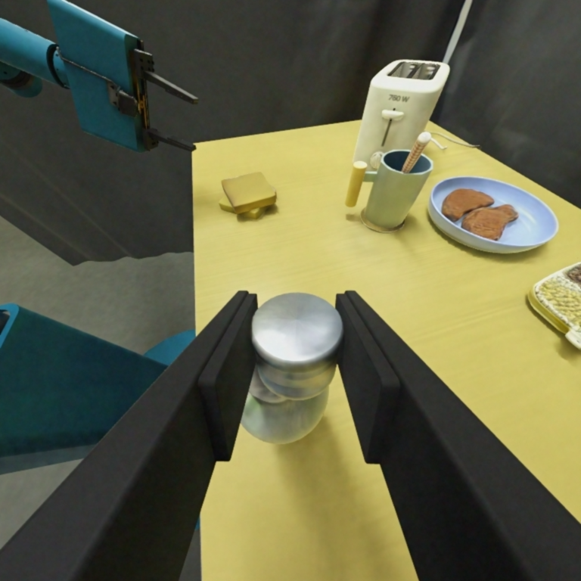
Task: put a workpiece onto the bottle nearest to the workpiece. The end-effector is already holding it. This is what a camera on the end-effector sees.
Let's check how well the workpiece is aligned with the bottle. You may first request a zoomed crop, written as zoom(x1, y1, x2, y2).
zoom(210, 260, 410, 460)
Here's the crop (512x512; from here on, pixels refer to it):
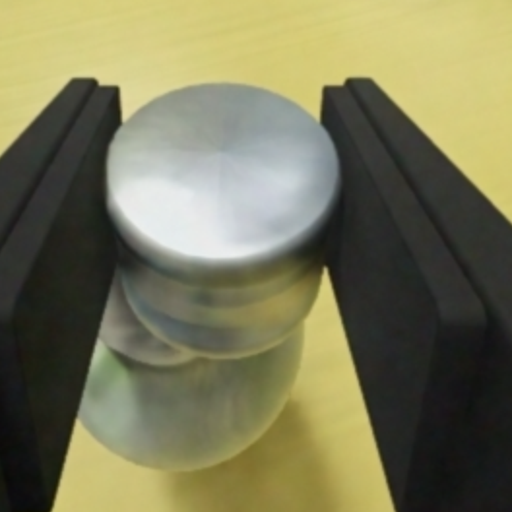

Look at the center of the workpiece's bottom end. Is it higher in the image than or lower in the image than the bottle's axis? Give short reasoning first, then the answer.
Bottom at (221, 259), bottle at (154, 261)
Gap along the axis ≈ 7.7 mm
Pushed straight on, it lands at (220, 270)
Its miss has a component of 9.1 px down in the image
Scale that way ≈ 6.52 px/mm
Offset = 9.1 / 6.52 = 1.4 mm
Final answer: Lower

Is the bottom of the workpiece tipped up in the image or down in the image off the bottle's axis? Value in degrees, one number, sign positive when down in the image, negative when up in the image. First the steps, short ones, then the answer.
Bottom at (221, 259)
20 mm back along its center line: (221, 165)
If it were straight, that would be at (221, 217)
The difference has a component of 55.5 px up in the image
At about 8.17 px/mm, that's 55.5 / 8.17 = 6.8 mm
Its tail end leans asin(6.8 / 20) = 20° that way, so its bottom points down in the image
Final answer: 20

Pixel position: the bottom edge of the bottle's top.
(149, 357)

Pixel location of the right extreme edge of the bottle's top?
(238, 261)

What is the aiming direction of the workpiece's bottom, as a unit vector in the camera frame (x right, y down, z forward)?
[0.02, 0.79, 0.61]

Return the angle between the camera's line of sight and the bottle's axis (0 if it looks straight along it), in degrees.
14°
